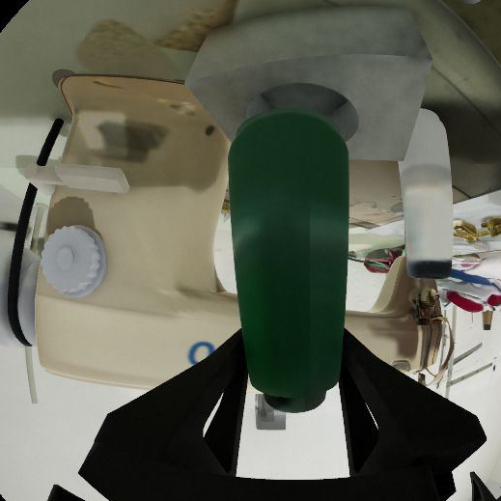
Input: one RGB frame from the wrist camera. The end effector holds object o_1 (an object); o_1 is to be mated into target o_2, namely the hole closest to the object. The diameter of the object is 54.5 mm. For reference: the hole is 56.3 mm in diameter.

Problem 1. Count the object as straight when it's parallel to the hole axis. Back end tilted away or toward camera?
away
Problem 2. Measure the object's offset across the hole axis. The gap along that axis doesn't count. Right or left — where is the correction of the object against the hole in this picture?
Right
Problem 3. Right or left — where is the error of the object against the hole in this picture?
Left
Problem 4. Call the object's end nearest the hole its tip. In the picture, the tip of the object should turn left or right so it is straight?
right
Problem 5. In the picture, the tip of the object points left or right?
left
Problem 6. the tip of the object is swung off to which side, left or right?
left
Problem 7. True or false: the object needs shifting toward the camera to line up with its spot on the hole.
False
